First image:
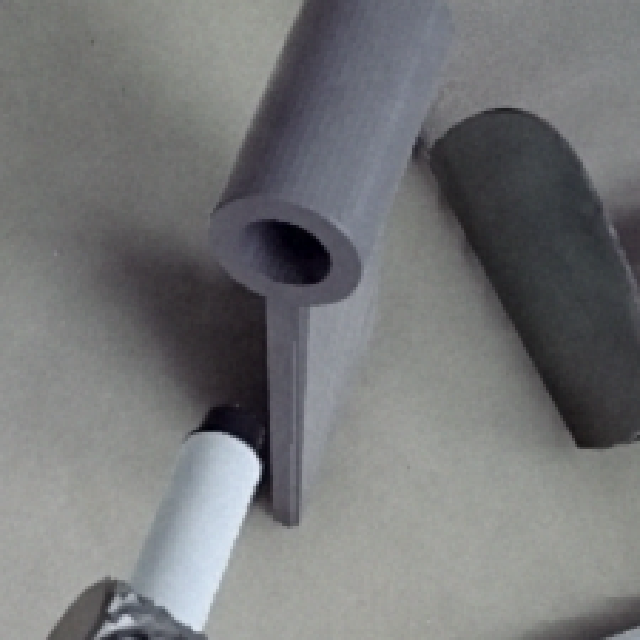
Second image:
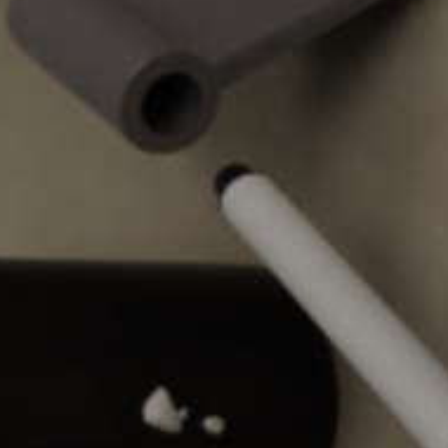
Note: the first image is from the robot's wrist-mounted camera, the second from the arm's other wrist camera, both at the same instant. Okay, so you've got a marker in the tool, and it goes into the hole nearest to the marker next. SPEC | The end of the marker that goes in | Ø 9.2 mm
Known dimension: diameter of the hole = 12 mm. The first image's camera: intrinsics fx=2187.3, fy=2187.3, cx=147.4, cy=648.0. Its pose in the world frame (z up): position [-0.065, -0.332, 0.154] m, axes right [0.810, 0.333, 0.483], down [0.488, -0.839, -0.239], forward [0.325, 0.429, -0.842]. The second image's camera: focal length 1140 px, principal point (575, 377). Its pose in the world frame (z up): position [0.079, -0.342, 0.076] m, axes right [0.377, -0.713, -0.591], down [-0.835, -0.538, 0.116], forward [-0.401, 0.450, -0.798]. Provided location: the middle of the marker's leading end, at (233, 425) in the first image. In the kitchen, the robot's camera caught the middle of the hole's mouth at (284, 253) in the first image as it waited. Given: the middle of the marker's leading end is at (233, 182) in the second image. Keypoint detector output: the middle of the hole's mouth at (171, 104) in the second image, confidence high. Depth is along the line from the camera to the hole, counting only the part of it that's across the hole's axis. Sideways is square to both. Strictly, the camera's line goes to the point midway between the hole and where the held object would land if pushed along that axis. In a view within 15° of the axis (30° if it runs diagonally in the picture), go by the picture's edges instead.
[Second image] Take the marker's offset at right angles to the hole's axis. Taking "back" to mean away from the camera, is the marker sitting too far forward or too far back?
too far forward
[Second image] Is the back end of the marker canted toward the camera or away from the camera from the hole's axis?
toward
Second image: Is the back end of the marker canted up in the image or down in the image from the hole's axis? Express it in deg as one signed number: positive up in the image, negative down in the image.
-6
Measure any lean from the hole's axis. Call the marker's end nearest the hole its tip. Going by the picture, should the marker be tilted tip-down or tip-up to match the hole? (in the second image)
tip-down
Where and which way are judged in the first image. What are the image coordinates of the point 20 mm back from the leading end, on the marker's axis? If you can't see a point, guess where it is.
(182, 558)
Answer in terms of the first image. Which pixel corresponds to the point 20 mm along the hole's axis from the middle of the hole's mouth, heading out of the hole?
(232, 382)
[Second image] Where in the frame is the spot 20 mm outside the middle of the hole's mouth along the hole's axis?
(236, 154)
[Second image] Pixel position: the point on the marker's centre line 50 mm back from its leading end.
(391, 359)
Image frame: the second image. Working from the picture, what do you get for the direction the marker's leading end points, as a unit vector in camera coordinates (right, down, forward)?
[-0.60, -0.59, 0.54]
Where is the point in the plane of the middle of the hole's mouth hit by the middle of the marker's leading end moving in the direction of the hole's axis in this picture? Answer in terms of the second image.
(135, 104)
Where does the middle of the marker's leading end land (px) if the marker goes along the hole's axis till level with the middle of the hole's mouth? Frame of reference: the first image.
(312, 227)
